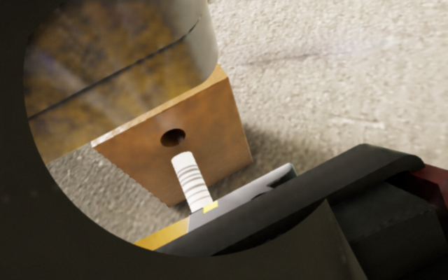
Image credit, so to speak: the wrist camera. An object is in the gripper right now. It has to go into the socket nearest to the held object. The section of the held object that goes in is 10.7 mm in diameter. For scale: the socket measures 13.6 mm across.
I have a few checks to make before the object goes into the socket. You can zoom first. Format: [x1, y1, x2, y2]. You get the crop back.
[120, 110, 240, 230]
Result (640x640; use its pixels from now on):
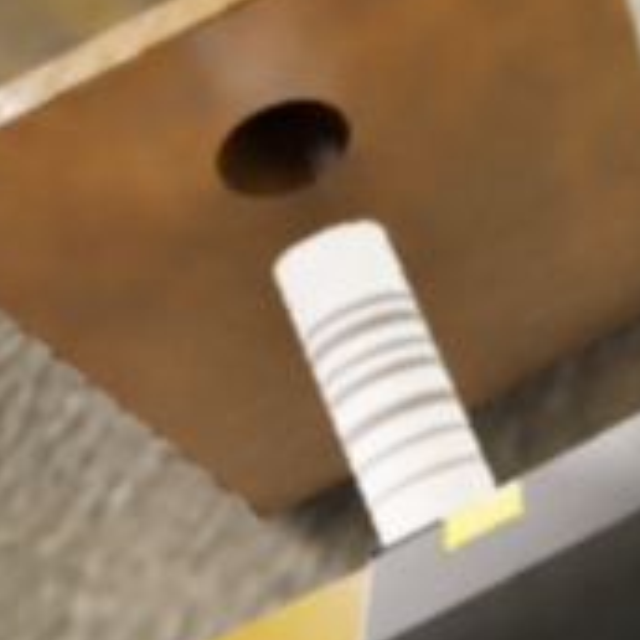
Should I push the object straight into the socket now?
No. Tilt the object's tail end 14 degrees to the near side, pivoting on its leading end. Then guide it straight in.
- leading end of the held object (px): [329, 252]
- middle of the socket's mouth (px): [284, 150]
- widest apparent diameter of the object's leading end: 117 px
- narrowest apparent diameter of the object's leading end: 41 px
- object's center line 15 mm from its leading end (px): [389, 395]
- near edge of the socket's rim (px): [265, 107]
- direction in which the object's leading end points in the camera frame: [-0.42, -0.84, 0.35]
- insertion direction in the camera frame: [-0.42, -0.71, 0.57]
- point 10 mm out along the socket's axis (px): [316, 224]
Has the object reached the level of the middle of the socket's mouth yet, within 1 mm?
no
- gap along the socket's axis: 13 mm
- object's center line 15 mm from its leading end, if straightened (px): [385, 379]
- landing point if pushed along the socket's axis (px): [286, 154]
